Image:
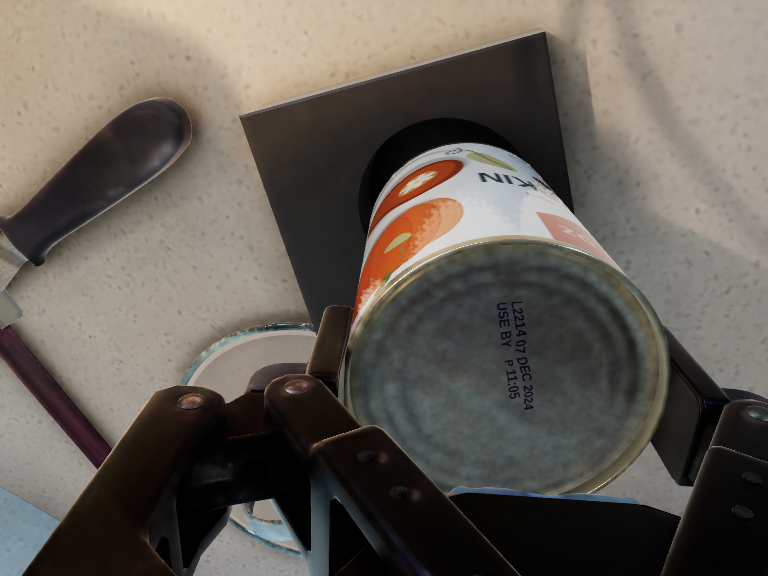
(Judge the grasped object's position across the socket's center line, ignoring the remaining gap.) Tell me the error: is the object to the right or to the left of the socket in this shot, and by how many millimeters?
To the right, 9 millimeters

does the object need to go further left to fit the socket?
yes

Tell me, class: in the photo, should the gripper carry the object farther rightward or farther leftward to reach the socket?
It should carry it farther leftward.

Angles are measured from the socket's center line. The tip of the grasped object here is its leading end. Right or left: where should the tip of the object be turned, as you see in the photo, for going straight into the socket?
right

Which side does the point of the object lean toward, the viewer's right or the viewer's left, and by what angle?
The viewer's left, 7°

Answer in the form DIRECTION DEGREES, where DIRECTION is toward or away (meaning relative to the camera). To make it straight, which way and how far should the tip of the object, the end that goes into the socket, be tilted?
toward 3

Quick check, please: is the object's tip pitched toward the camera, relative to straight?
No

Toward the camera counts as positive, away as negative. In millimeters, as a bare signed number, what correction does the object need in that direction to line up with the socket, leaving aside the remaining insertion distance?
3

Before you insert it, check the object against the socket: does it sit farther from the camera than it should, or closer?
Farther

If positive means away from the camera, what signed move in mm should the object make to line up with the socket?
-3 mm
